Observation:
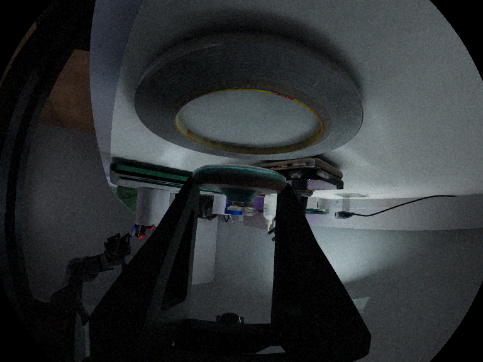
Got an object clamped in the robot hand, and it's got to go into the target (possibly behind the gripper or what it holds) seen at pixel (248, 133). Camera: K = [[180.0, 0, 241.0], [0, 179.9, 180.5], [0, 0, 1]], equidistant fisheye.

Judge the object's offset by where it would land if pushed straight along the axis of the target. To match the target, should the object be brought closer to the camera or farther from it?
Farther
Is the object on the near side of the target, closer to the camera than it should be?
Yes
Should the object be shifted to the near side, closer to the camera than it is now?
No
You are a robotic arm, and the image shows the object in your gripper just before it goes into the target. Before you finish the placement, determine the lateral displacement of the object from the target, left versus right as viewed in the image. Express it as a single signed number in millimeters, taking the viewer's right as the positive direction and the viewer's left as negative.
-2.5 mm
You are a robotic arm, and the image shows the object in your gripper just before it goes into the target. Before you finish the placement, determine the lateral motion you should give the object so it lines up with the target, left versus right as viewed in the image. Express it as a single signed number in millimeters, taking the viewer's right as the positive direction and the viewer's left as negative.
+2.5 mm
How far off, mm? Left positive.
2.5 mm
